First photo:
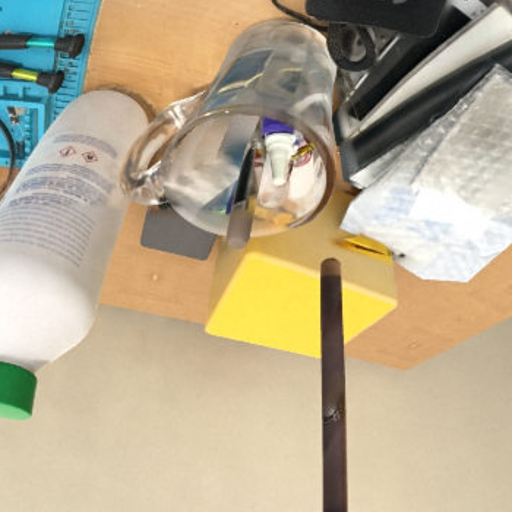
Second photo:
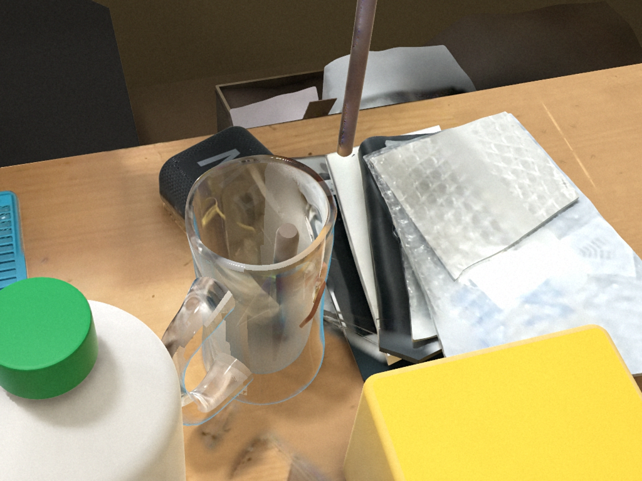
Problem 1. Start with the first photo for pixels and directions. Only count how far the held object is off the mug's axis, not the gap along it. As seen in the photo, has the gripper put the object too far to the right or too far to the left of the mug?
It has put it too far to the right.

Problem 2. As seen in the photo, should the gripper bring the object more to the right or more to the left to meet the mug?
It should bring it more to the left.

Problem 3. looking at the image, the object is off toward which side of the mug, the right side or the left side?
the right side

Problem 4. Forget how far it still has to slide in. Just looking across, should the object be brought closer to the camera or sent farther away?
closer

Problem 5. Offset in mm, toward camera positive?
-14.0 mm

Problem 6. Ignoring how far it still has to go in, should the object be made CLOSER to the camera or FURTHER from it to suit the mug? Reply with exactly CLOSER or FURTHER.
CLOSER
